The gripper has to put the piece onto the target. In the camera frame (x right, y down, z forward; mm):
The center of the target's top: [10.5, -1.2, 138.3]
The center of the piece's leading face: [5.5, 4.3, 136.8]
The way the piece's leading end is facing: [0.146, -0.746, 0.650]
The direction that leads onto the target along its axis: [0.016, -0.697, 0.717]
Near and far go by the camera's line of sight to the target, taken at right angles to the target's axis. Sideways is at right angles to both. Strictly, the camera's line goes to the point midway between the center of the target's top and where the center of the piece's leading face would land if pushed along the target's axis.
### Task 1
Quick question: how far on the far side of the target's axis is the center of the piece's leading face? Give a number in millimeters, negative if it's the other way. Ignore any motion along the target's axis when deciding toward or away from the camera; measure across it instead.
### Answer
3
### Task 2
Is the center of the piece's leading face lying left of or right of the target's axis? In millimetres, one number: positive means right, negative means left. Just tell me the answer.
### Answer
-5
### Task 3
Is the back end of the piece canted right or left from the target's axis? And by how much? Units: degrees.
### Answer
Left, 8°
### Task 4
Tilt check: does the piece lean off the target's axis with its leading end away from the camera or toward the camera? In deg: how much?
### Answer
Toward, 4°
